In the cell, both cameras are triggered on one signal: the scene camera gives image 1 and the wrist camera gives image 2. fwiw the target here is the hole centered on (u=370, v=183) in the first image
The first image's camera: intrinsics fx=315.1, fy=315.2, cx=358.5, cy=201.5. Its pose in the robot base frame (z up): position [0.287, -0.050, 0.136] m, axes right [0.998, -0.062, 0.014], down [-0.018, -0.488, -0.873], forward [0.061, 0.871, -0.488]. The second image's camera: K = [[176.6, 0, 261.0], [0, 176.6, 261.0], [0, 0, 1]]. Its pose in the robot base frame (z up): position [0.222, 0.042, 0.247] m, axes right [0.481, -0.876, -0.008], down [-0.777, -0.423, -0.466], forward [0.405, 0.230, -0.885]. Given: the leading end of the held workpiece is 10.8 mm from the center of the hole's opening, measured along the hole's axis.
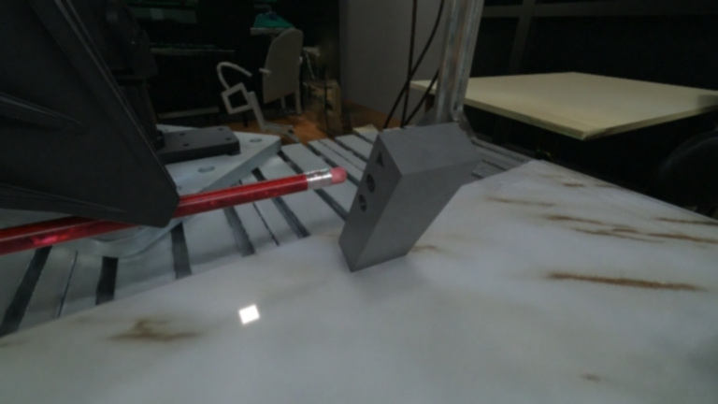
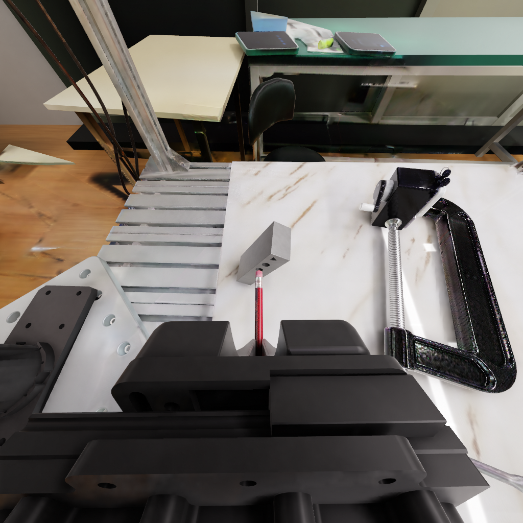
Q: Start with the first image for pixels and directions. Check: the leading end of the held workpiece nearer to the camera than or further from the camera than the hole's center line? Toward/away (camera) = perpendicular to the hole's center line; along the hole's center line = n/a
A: further
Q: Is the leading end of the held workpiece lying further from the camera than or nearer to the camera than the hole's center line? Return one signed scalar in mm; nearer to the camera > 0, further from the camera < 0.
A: -4
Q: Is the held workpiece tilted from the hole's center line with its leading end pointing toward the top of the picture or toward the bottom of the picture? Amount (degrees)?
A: up, 1°
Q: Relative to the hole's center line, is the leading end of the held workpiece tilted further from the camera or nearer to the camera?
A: further
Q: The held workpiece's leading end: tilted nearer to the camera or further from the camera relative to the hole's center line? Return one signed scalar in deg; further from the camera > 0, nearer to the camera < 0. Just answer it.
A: 7
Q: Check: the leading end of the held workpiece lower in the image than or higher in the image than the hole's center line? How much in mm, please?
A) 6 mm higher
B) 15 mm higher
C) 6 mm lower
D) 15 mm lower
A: A
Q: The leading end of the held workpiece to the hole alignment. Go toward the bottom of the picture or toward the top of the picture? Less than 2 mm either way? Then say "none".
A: down
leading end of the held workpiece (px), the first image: (343, 174)
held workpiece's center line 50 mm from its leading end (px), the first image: (229, 197)
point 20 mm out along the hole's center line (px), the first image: (330, 191)
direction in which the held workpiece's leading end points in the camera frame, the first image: [0.84, -0.21, 0.50]
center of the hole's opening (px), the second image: (265, 264)
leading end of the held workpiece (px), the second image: (259, 271)
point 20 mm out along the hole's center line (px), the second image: (264, 281)
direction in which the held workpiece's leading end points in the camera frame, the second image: [-0.01, -0.86, 0.50]
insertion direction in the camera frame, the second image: [0.11, -0.88, 0.46]
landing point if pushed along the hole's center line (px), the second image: (260, 262)
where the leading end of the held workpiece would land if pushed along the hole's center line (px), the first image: (364, 170)
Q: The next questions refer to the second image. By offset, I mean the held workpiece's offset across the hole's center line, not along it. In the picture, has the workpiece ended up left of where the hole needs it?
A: Yes
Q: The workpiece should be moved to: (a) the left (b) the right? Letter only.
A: b
